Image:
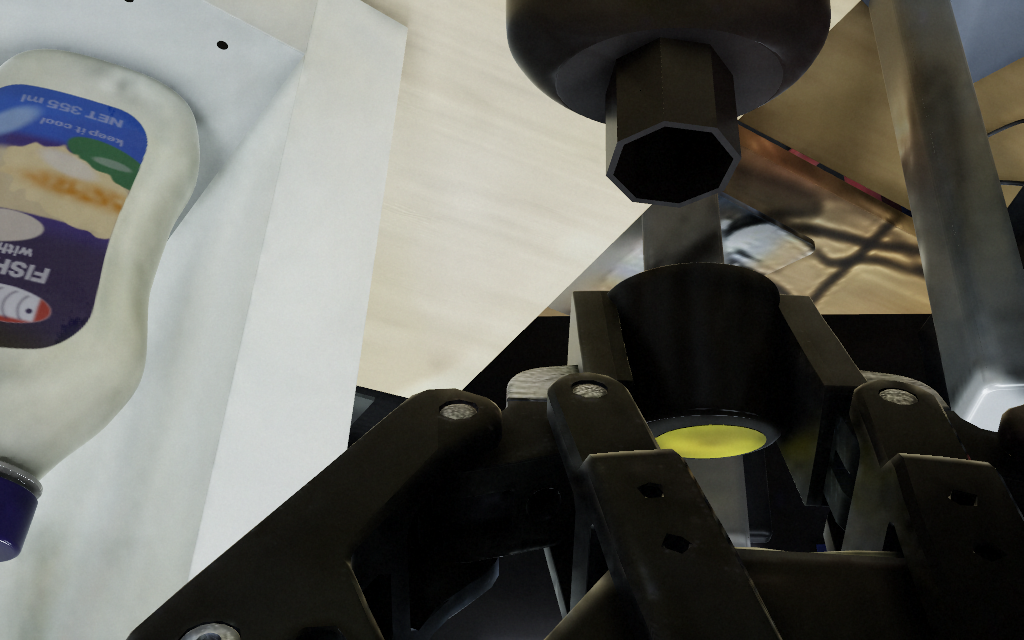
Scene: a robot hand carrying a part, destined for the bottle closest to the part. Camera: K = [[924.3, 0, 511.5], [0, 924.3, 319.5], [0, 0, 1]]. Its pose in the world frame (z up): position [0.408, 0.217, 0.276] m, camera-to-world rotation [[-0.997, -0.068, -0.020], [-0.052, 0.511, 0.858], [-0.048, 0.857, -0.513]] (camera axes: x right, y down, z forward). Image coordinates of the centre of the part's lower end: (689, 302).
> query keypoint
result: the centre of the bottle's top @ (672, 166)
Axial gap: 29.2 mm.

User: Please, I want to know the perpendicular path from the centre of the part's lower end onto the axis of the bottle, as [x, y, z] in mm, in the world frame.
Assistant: [2.7, -3.4, 0.0]
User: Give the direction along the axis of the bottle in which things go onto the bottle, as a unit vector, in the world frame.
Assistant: [0.00, 0.00, -1.00]
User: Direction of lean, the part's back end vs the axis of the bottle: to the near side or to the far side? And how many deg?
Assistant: far side, 7°
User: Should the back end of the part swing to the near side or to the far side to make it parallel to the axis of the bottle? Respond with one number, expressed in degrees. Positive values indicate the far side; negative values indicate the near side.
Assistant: -7
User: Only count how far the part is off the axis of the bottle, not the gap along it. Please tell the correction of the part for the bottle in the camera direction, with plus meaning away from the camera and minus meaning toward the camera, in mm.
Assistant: -4.0 mm
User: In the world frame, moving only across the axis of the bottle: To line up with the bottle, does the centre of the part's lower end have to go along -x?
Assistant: no
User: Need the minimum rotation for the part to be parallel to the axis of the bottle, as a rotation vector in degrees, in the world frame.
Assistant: [6, 2, 0]
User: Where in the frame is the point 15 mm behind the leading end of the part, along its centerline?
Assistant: (694, 378)
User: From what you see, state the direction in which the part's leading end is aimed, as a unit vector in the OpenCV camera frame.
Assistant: [0.02, -0.91, 0.42]
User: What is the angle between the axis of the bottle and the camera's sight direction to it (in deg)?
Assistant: 50°
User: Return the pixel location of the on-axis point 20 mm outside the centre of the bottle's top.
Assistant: (677, 249)
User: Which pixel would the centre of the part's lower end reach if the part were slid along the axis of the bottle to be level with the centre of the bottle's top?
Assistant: (682, 178)
